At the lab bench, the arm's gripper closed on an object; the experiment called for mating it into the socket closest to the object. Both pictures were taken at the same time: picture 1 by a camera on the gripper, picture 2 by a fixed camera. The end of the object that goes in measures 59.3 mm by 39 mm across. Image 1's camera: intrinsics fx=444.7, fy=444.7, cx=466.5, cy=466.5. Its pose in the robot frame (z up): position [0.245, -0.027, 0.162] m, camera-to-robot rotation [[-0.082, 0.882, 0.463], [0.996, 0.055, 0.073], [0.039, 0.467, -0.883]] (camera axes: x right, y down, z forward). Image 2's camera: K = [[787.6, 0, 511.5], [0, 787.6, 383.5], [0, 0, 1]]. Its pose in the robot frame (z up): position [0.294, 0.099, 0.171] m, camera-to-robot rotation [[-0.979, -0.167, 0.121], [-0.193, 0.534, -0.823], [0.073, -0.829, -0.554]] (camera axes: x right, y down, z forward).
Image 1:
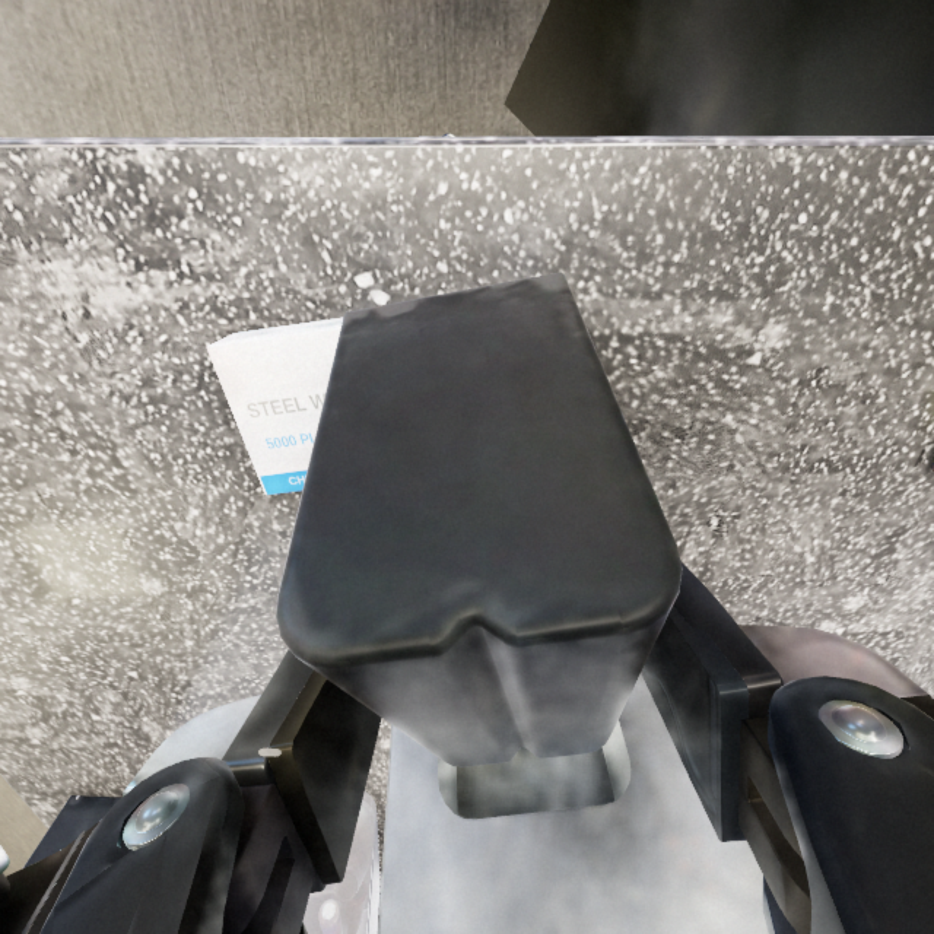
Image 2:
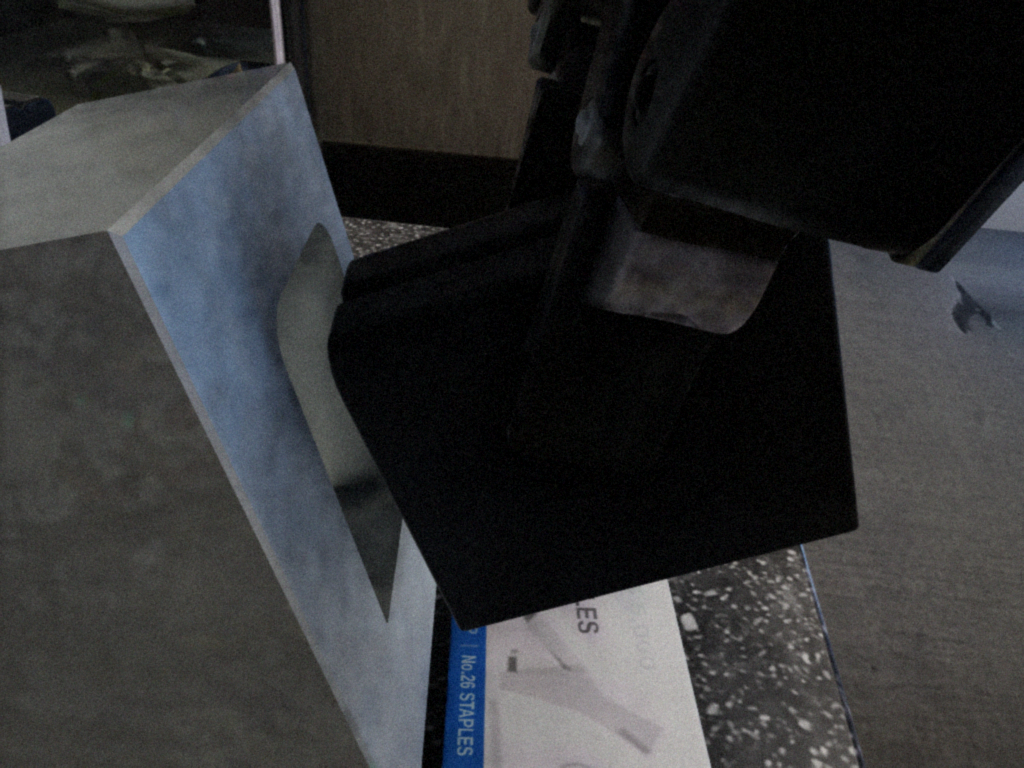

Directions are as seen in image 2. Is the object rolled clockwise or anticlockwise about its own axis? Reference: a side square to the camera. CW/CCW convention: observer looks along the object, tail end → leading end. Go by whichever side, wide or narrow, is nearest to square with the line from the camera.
Anticlockwise

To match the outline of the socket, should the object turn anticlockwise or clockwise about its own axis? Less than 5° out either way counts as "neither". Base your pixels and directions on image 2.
neither

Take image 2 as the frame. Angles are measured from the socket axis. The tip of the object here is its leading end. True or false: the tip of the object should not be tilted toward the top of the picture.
False

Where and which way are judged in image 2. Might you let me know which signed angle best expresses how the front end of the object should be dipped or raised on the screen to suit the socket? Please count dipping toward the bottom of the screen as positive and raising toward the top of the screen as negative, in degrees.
-7°

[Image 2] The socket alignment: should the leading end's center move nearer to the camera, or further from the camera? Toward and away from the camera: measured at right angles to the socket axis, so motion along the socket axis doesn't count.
Nearer

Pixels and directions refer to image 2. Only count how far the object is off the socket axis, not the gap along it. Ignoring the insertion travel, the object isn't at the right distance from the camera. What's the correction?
Bring it closer to the camera.

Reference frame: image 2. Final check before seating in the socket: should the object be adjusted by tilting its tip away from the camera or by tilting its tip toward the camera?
It should be adjusted by tilting its tip 2° toward the camera.

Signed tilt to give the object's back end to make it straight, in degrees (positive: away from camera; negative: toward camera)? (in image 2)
+2°

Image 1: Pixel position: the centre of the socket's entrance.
[517, 659]

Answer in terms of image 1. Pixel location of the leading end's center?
[508, 620]

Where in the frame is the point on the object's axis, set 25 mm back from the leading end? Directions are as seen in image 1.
[498, 574]

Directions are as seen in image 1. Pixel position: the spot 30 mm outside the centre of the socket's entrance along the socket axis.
[511, 593]

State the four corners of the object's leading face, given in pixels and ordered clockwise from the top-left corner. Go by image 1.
[430, 528], [563, 511], [621, 753], [432, 770]

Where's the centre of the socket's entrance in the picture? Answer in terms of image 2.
[354, 416]

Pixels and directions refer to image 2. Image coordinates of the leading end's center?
[401, 440]

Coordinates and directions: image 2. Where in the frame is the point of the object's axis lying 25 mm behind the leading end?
[536, 401]

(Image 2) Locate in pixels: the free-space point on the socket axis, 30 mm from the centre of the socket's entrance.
[527, 389]

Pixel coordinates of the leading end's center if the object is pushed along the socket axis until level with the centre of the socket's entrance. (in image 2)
[367, 446]

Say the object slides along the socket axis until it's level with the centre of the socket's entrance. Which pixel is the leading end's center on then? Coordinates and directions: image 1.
[509, 632]

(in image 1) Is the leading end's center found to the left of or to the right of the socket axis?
Left

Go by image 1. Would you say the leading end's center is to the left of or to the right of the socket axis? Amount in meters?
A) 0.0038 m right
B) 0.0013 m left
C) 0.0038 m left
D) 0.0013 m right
B

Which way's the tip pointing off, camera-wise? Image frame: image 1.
Away from the camera.
